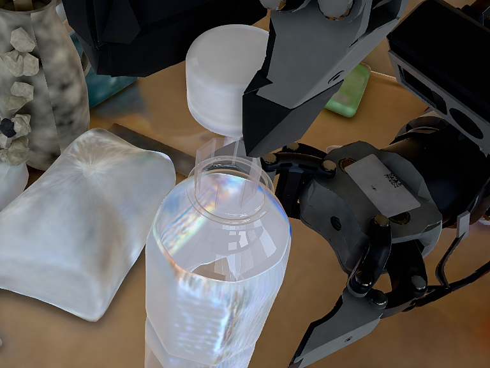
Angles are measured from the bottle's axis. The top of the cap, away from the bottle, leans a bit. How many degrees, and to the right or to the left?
5° to the left
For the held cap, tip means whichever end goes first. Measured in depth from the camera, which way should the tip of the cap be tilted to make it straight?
Toward the camera
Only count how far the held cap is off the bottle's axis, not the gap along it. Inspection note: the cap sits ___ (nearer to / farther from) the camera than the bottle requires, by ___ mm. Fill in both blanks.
Nearer to, 4.4 mm
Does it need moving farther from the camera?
Yes.
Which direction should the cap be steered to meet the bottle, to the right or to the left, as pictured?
It should be steered to the right.
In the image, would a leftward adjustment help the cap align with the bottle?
No
